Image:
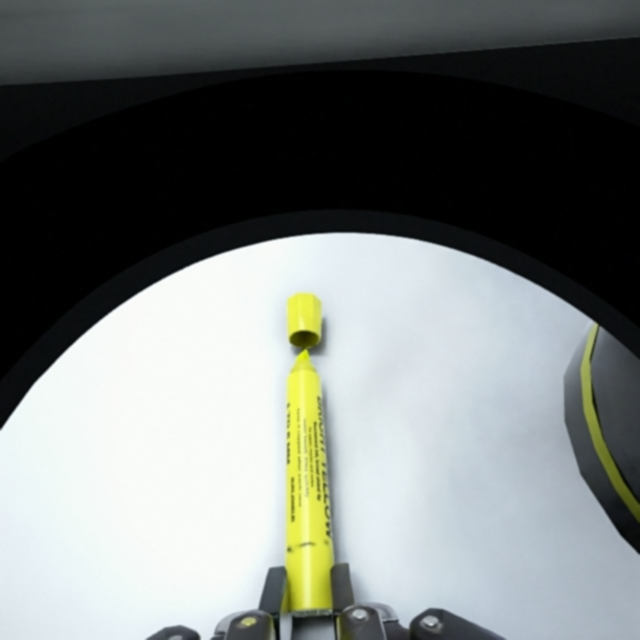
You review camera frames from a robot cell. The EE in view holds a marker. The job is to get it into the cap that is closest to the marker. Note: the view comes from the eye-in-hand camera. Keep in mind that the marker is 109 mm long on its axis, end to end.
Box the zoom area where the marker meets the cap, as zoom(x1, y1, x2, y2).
zoom(250, 310, 350, 410)
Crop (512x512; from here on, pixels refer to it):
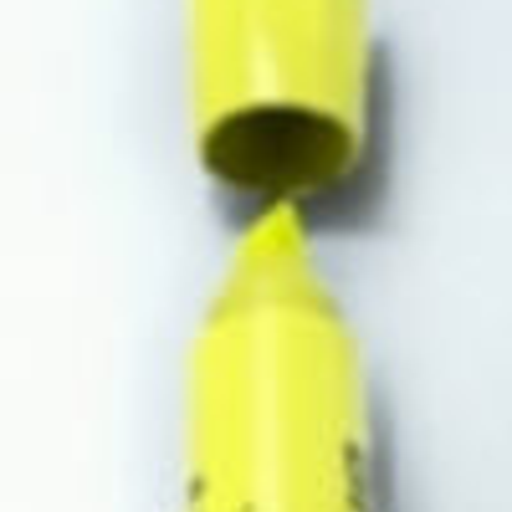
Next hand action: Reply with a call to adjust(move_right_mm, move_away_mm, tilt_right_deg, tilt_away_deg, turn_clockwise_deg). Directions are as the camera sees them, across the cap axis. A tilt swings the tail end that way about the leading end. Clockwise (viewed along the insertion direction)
adjust(0.5, -0.3, -1, 1, 0)
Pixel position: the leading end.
(273,209)
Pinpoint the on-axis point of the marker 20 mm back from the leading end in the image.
(279,391)
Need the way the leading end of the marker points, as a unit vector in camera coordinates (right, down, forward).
[-0.05, -0.78, 0.62]
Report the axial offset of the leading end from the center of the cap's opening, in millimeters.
6.8 mm
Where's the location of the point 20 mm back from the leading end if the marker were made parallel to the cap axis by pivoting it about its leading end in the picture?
(275,393)
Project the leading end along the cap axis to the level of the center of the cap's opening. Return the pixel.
(272,151)
